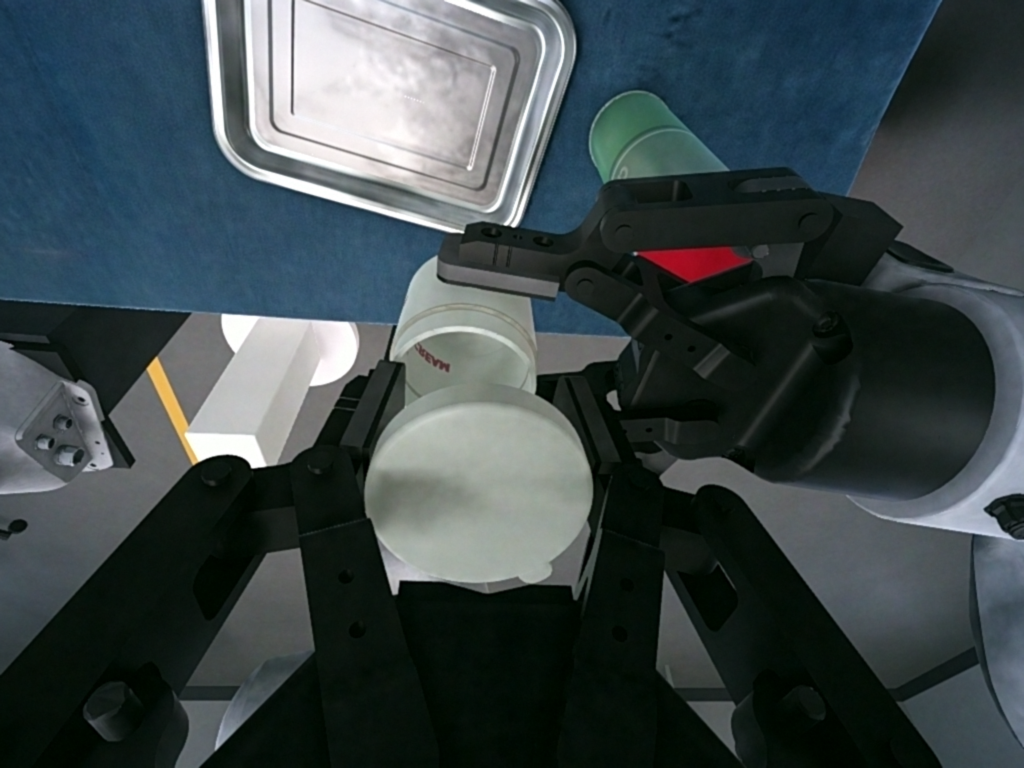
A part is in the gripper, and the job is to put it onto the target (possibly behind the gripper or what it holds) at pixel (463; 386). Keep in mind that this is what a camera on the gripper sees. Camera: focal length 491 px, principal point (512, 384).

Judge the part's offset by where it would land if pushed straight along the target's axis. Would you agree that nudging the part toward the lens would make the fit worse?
Yes
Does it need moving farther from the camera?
Yes.
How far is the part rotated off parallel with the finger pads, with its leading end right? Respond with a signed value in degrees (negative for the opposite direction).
0
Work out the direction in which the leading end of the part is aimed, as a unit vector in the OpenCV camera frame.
[-0.07, -0.46, 0.89]
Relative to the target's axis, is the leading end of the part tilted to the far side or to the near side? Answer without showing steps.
far side
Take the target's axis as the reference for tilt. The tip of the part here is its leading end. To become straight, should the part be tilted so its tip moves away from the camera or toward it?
It should be tilted so its tip moves toward the camera.
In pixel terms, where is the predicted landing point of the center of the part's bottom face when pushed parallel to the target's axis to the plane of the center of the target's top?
(483, 380)
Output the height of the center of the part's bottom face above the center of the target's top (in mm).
36.2
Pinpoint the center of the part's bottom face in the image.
(480, 476)
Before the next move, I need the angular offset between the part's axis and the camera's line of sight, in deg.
38
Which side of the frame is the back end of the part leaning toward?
Right
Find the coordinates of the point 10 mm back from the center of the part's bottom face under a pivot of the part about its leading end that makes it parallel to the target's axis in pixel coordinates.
(479, 510)
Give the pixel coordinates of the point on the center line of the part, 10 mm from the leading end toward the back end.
(480, 503)
